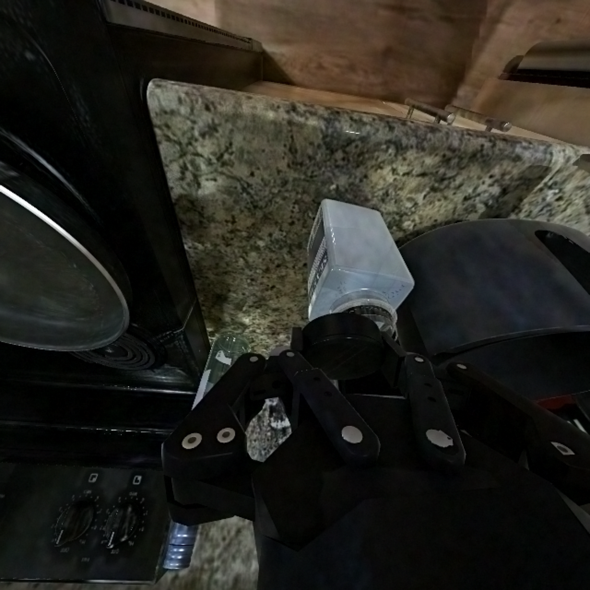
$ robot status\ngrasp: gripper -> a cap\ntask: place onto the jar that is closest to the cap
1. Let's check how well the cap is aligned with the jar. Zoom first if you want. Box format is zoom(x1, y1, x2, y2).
zoom(230, 190, 440, 400)
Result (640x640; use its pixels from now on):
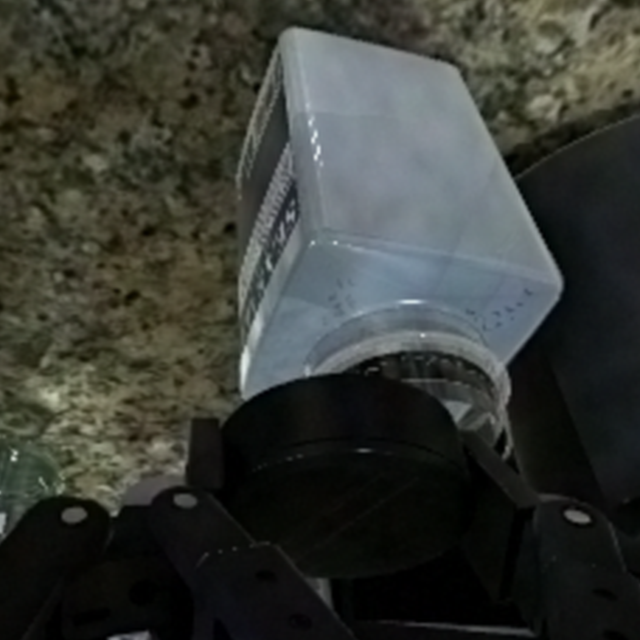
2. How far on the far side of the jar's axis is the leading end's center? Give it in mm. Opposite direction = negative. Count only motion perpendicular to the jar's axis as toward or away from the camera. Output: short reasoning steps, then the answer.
Leading end at (334, 448), jar at (412, 454)
Gap along the axis ≈ 8.7 mm
Pushed straight on, it lands at (330, 417)
Its miss has a component of 47.5 px towards the camera
Scale that way ≈ 2.33 px/mm
Offset = 47.5 / 2.33 = 20.4 mm
=> -20.4
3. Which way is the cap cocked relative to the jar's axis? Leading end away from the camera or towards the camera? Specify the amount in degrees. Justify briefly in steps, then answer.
If it were straight, the cap would be seen about 56° from end-on
It's seen about 56° from end-on
Its rear end leans 56 - 56 = 0°
=> 0°
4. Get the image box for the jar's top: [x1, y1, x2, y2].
[316, 395, 512, 503]
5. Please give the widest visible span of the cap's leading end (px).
242
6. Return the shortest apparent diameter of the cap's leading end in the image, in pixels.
136
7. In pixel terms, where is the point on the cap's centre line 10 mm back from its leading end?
(338, 486)
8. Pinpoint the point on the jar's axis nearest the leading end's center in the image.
(418, 484)
